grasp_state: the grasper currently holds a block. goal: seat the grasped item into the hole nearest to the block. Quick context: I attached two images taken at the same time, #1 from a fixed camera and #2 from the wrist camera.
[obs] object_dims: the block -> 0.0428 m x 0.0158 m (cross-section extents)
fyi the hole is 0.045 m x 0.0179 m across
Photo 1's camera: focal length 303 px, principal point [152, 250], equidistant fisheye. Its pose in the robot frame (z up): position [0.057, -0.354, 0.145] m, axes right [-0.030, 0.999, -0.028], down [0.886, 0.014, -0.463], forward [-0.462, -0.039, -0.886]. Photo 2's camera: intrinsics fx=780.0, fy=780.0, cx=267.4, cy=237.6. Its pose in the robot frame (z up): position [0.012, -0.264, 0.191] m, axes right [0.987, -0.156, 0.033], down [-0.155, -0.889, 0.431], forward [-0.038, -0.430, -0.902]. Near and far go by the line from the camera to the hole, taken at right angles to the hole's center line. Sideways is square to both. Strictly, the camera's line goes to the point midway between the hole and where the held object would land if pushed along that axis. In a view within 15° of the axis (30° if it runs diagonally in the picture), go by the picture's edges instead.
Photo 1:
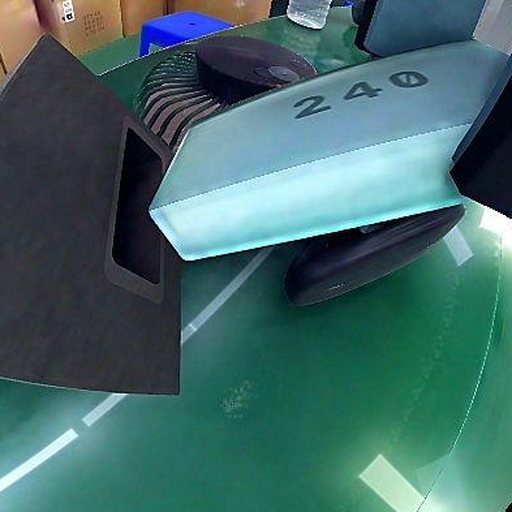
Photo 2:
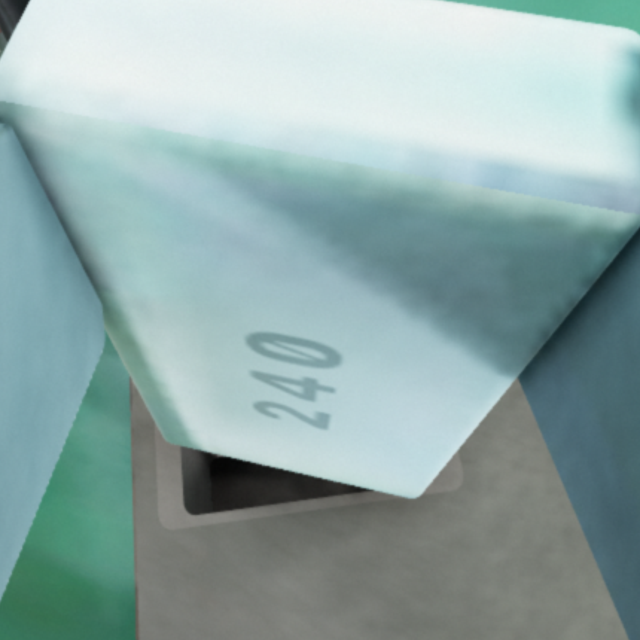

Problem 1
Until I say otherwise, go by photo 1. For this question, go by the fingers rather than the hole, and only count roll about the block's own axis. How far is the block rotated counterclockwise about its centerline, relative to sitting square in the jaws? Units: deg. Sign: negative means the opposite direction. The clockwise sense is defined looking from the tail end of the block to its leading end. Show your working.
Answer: Across its leading end, its midline runs from [171, 155] to [202, 203]
Square in the fingers, that would run from [170, 159] to [202, 199]
So it's rolled about 11° clockwise
Answer: -11

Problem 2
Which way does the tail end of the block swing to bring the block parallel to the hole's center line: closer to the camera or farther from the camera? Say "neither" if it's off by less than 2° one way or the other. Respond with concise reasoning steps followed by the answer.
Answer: Leading end at [187, 180]
50 mm back along its center line: [389, 120]
If it were straight, that would be at [381, 109]
The difference has a component of 4.9 px closer to the camera
At about 1.27 px/mm, that's 4.9 / 1.27 = 3.9 mm
Its tail end leans asin(3.9 / 50) = 4° that way, so its leading end points farther from the camera
Answer: farther

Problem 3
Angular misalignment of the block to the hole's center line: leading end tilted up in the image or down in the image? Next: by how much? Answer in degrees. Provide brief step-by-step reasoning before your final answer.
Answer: Leading end at [187, 180]
50 mm back along its center line: [389, 120]
If it were straight, that would be at [381, 109]
The difference has a component of 12.0 px down in the image
At about 4.77 px/mm, that's 12.0 / 4.77 = 2.5 mm
Its tail end leans asin(2.5 / 50) = 3° that way, so its leading end points up in the image
Answer: 3° up

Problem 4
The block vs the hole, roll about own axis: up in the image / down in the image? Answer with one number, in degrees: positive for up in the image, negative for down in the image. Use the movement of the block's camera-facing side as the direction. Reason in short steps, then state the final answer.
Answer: Across its leading end, its midline runs from [171, 155] to [202, 203]
Matched to the hole, that would run from [169, 162] to [203, 196]
So it's rolled about 19° up in the image
Answer: +19

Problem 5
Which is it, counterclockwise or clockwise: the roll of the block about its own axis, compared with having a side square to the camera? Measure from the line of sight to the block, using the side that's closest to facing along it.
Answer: counterclockwise
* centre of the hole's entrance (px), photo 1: [142, 198]
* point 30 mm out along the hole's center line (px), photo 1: [245, 155]
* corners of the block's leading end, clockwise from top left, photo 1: [189, 120], [214, 162], [182, 265], [142, 212]
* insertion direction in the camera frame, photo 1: [-0.80, 0.25, 0.54]
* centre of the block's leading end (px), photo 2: [297, 425]
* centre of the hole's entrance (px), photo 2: [303, 448]
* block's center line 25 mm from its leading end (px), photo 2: [300, 377]
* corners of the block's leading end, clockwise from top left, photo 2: [187, 355], [432, 408], [419, 502], [161, 443]
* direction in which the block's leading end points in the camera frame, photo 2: [0.02, 0.48, 0.88]
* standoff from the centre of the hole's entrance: 14.1 mm
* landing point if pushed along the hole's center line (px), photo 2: [303, 446]
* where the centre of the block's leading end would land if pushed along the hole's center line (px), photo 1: [142, 199]
